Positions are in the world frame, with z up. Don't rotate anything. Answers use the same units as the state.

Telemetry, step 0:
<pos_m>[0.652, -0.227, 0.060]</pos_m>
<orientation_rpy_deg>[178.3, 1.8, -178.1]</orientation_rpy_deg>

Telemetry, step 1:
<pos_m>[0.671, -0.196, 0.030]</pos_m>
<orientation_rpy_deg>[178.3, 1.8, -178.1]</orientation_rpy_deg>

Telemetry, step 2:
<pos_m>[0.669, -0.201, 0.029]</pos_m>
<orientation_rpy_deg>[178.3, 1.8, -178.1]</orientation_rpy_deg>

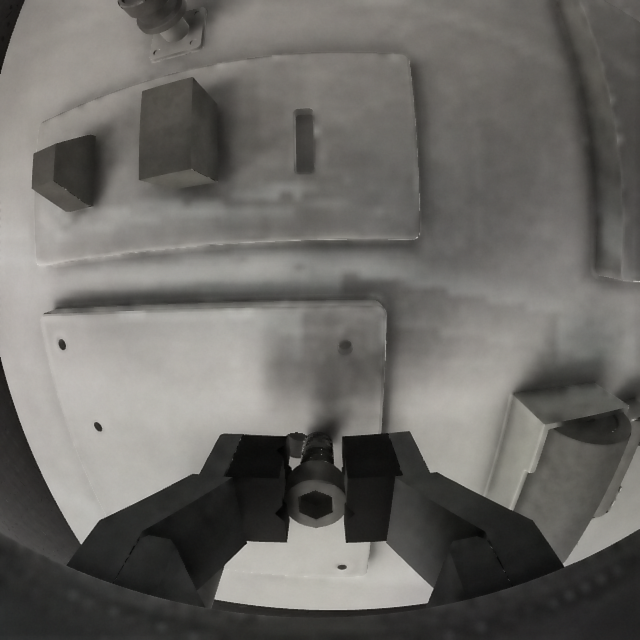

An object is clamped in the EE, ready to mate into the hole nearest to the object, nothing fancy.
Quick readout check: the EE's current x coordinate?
0.669 m
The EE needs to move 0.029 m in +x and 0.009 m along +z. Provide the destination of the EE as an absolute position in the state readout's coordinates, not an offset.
[0.698, -0.201, 0.038]
